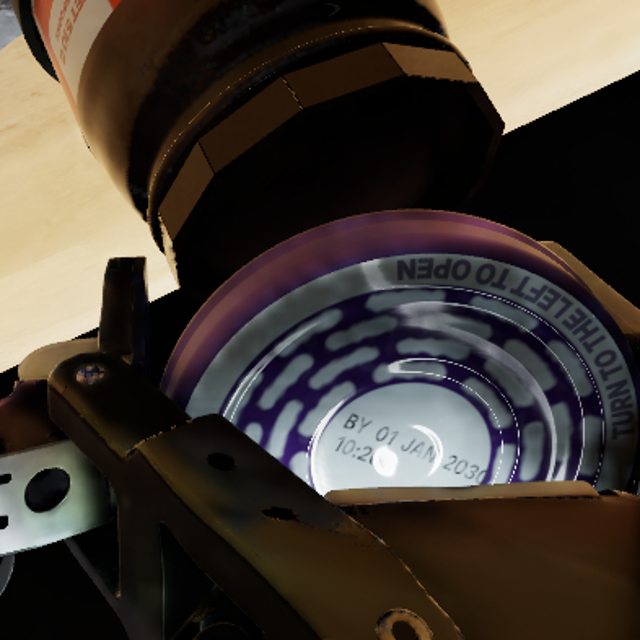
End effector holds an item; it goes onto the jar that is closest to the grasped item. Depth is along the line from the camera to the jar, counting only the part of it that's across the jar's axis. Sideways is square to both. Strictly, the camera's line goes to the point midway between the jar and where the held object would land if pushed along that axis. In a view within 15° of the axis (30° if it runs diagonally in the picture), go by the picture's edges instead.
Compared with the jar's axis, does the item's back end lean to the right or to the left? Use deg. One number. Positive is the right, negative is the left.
-1
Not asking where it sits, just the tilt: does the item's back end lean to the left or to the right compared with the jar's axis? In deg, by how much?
left, 1°
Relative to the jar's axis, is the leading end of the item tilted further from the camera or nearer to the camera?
further
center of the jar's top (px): (341, 211)
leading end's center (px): (386, 424)
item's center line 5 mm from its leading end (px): (396, 446)
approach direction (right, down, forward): [-0.33, -0.73, 0.61]
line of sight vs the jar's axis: 60°
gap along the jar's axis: 35 mm
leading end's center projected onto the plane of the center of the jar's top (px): (285, 239)
